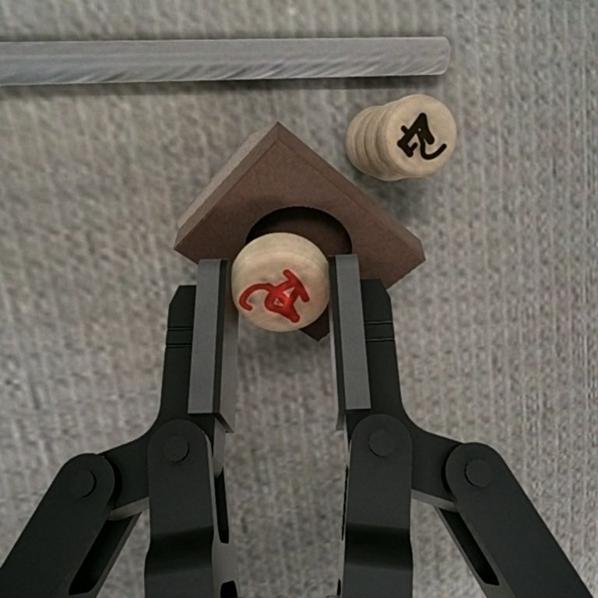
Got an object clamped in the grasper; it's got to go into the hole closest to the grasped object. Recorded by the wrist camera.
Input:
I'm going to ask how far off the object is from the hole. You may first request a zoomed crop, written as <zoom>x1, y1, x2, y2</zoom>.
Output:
<zoom>150, 130, 370, 350</zoom>
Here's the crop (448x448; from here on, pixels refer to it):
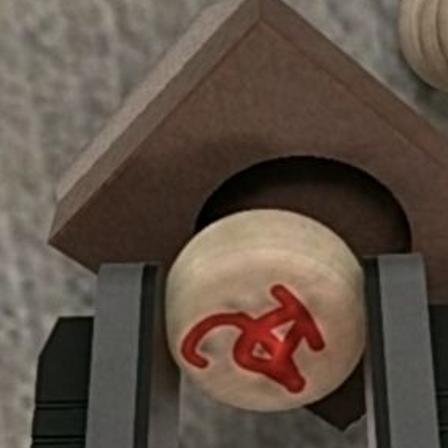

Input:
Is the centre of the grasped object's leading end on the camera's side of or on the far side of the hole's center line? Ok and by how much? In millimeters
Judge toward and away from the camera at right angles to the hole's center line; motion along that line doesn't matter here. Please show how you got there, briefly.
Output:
Leading end at [268, 286], hole at [302, 249]
Gap along the axis ≈ 15.5 mm
Pushed straight in, it lands at [270, 214]
Its miss has a component of 34.4 px towards the camera
Scale that way ≈ 5.92 px/mm
Offset = 34.4 / 5.92 = 5.8 mm
=> Camera's side, 5.8 mm

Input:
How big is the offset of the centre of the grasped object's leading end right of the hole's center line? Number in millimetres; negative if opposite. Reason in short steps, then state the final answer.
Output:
Leading end at [268, 286], hole at [302, 249]
Gap along the axis ≈ 15.5 mm
Pushed straight in, it lands at [270, 214]
Its miss has a component of 32.0 px left
Scale that way ≈ 7.31 px/mm
Offset = 32.0 / 7.31 = 4.4 mm
=> -4.4

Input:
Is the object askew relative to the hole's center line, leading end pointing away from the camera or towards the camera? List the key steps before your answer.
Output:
Leading end at [268, 286]
10 mm back along its center line: [266, 333]
If it were straight, that would be at [266, 339]
The difference has a component of 5.4 px towards the camera
At about 6.32 px/mm, that's 5.4 / 6.32 = 0.9 mm
Its back end leans asin(0.9 / 10) = 5° that way, so its leading end points away from the camera
=> Away
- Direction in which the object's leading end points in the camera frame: [0.00, -0.60, 0.80]
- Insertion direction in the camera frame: [0.00, -0.67, 0.75]
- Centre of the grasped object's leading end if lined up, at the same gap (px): [301, 322]
